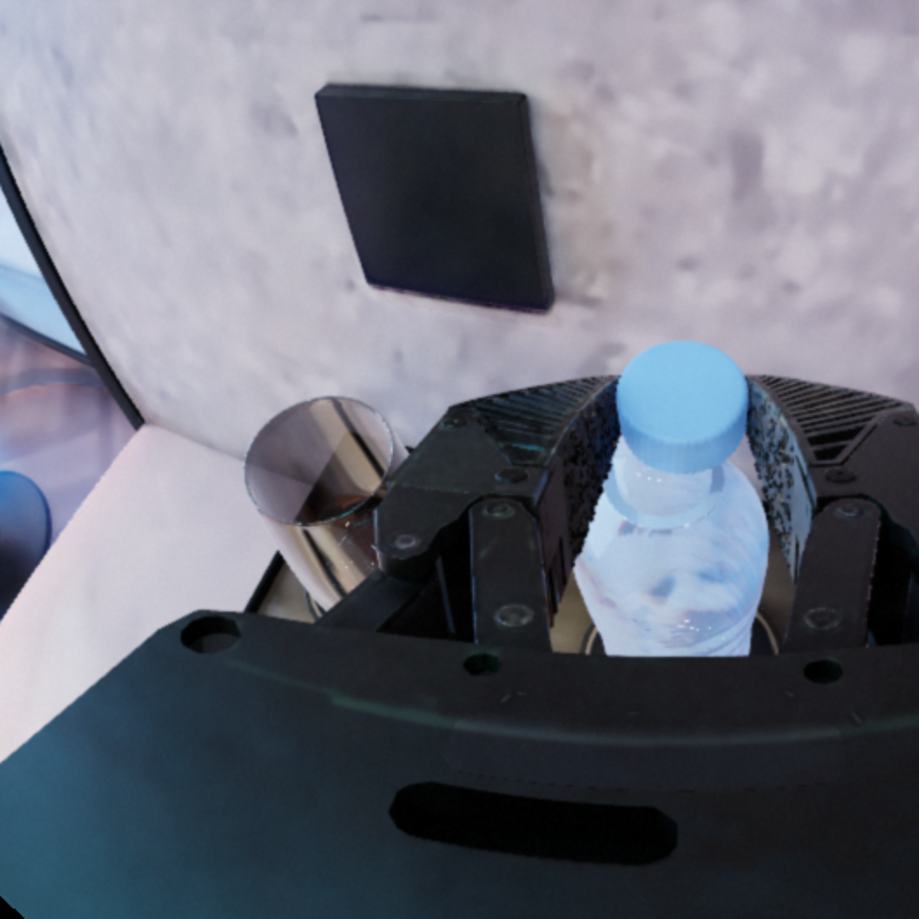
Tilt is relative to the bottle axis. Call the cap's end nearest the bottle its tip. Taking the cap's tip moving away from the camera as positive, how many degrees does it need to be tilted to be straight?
-6.4°

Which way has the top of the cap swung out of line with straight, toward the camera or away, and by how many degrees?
Toward the camera, 6.4°

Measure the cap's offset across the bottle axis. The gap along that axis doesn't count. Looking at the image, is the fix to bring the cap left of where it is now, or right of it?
The fix is to bring it left.
